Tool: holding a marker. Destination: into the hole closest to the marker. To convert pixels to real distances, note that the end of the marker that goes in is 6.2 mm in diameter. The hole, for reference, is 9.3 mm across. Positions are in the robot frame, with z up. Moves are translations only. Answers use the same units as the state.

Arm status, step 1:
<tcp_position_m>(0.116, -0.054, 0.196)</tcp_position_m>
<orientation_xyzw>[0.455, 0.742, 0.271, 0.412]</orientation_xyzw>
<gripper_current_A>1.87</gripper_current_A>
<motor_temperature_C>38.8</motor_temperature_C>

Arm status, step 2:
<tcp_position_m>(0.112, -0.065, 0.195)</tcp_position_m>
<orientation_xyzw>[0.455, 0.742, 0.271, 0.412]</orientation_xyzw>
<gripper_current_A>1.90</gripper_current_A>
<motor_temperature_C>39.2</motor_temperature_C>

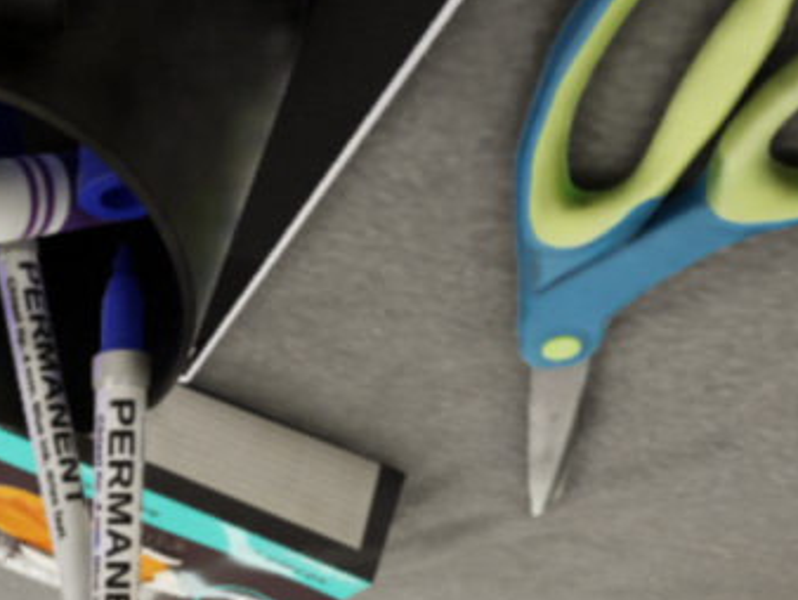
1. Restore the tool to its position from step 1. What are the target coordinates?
(0.116, -0.054, 0.196)
